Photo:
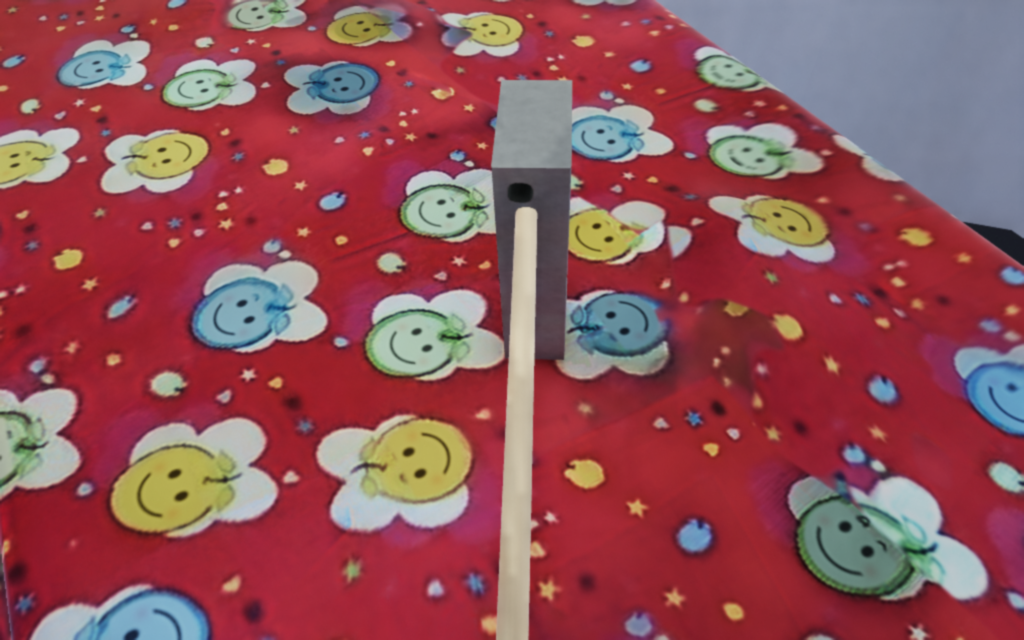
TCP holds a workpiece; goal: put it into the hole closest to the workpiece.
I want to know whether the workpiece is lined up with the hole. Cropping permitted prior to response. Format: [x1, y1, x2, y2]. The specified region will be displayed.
[400, 110, 630, 340]
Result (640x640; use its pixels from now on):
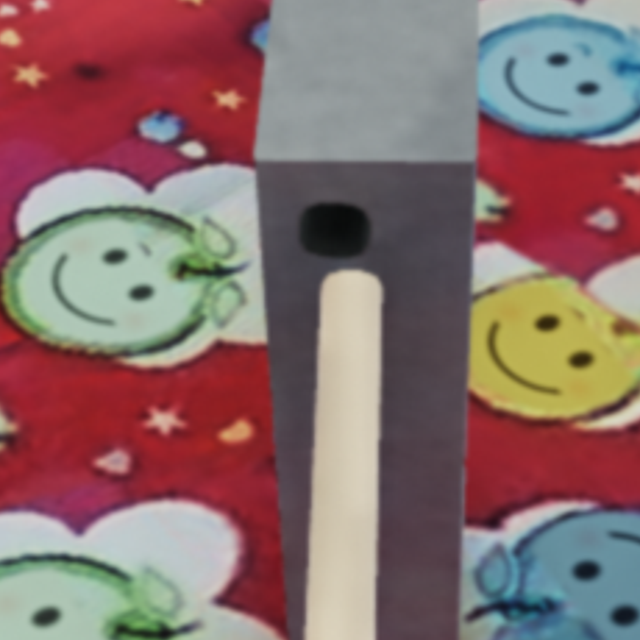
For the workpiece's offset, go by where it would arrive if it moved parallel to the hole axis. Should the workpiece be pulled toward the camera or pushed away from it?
pushed
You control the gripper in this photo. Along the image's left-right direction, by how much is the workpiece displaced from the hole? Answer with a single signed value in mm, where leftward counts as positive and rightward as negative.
-2 mm
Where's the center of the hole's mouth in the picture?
[334, 230]
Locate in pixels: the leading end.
[351, 289]
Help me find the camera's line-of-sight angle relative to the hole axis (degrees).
41°
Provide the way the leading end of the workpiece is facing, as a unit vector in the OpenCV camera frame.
[0.04, -0.77, 0.64]
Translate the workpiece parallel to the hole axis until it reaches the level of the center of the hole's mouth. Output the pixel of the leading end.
[357, 203]
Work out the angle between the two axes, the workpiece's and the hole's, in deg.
2°
